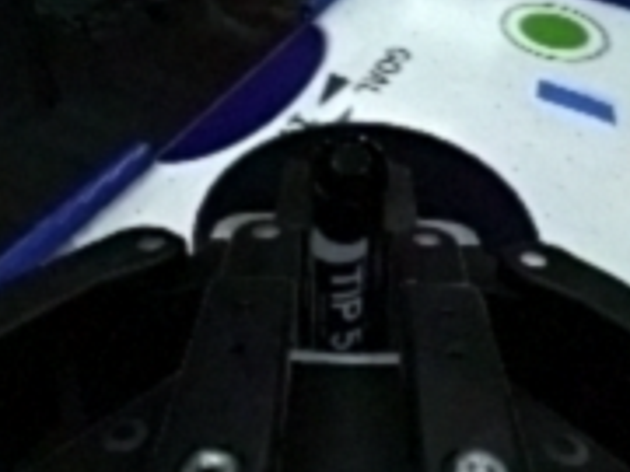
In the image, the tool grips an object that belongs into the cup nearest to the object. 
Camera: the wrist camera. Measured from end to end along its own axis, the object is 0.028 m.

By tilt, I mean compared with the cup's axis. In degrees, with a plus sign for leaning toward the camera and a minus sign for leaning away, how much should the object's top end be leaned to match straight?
-18°

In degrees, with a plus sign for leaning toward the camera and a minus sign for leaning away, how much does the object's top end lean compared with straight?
+18°

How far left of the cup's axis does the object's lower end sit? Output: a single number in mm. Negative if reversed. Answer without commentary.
+6.7

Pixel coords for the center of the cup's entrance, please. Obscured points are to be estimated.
[370, 229]

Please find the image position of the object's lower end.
[344, 215]

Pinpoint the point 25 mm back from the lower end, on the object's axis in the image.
[349, 166]

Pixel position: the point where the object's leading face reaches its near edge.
[341, 245]

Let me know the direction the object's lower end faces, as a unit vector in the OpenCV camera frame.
[-0.06, 0.47, 0.88]

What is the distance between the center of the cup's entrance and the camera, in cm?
16.7 cm

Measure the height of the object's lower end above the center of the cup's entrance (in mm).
4.7 mm

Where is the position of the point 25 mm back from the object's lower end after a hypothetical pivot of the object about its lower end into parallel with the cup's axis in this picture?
[352, 139]

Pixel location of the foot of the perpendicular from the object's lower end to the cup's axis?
[371, 217]

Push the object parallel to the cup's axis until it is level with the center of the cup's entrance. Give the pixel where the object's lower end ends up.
[343, 228]

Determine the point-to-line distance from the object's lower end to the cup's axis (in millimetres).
6.7 mm
